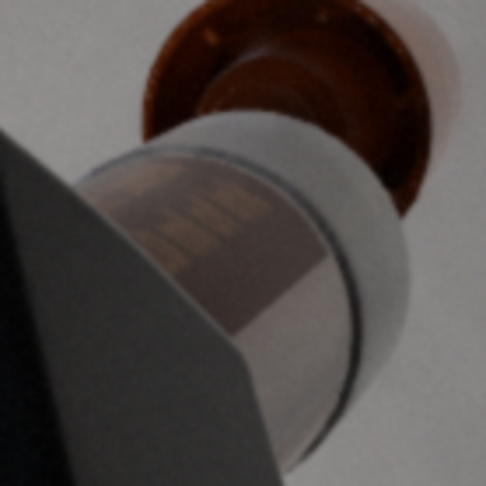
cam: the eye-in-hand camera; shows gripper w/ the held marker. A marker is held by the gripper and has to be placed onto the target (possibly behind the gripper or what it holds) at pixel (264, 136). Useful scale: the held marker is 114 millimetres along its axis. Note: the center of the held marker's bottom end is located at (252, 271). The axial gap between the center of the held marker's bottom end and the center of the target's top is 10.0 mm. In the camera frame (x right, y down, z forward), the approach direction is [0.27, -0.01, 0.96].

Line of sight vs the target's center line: 14 degrees
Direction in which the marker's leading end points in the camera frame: [0.26, -0.03, 0.97]
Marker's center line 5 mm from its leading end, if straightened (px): (231, 285)
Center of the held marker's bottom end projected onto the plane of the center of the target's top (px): (289, 245)
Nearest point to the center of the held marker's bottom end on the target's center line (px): (225, 156)
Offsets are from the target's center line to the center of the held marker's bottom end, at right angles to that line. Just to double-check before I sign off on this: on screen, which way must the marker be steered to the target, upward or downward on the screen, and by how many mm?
Upward, 6 mm
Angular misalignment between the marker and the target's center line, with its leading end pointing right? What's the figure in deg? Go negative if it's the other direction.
0
